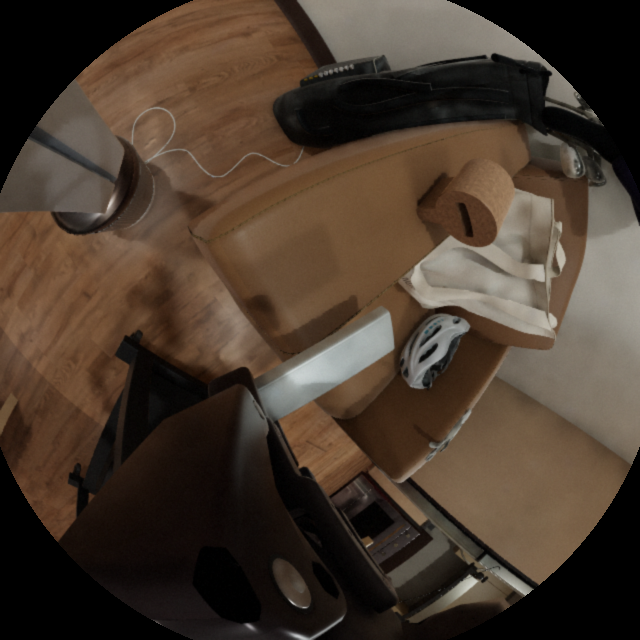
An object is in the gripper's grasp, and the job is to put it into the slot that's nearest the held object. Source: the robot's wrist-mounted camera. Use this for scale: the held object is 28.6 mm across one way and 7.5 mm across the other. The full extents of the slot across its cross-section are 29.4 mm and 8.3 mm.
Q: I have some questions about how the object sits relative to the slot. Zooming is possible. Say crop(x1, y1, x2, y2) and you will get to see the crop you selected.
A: crop(130, 50, 520, 440)
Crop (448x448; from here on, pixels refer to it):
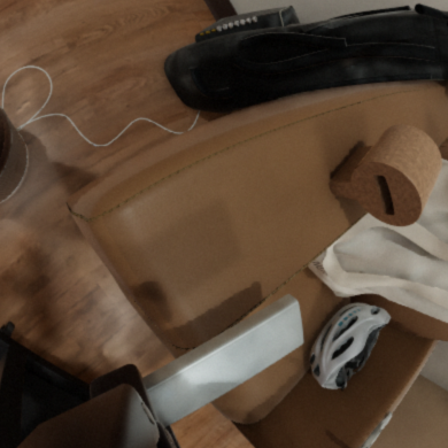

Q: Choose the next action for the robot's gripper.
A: Swing the object's rear end 17.2 degrees right and 12.0 degrees away from the camera, pivoting on its leading end. Roll it 2.4 degrees counterclockwise, as seen from its rear end. Move the object 1 mm left. Then slide it straight in.

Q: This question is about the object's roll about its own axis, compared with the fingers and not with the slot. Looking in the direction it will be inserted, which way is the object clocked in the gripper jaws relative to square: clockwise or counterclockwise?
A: Clockwise

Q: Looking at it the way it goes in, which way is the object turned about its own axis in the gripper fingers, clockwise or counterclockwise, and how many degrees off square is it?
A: 6.2° clockwise

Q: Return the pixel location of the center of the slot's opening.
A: [385, 195]

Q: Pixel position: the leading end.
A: [297, 320]

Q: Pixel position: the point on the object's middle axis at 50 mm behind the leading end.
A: [204, 378]

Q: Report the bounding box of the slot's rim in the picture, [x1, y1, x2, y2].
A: [374, 174, 394, 215]

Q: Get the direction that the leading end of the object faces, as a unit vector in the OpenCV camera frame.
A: [0.86, -0.48, 0.18]

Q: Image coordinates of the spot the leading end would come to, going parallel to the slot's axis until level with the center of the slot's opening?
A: [386, 196]

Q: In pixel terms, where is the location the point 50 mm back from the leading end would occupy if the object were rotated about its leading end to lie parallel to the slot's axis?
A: [227, 403]
